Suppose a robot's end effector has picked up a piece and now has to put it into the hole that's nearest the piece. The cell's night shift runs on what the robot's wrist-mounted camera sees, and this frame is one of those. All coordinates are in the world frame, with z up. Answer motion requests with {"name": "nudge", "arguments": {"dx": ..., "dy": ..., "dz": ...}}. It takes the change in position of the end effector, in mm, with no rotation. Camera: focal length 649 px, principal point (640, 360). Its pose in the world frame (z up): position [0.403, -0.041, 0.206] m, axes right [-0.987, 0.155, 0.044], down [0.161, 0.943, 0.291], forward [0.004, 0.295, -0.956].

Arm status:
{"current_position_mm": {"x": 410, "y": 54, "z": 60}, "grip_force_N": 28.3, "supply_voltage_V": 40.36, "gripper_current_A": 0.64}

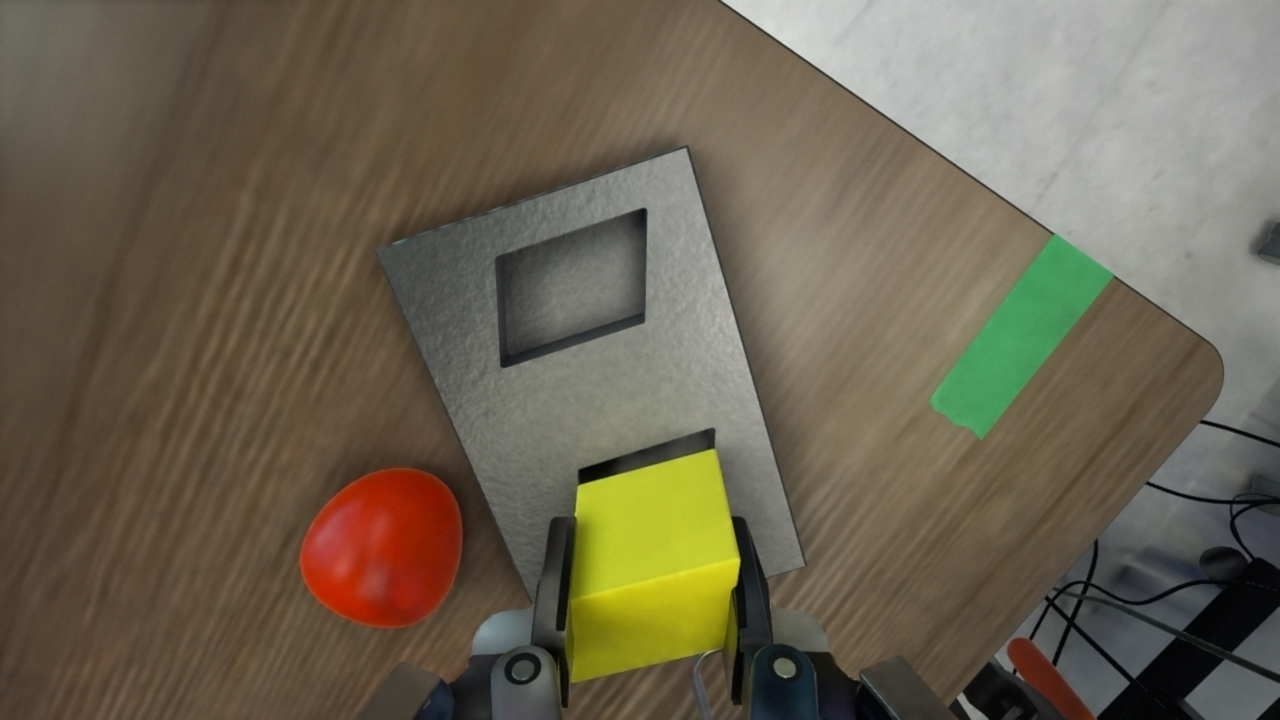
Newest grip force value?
28.3 N
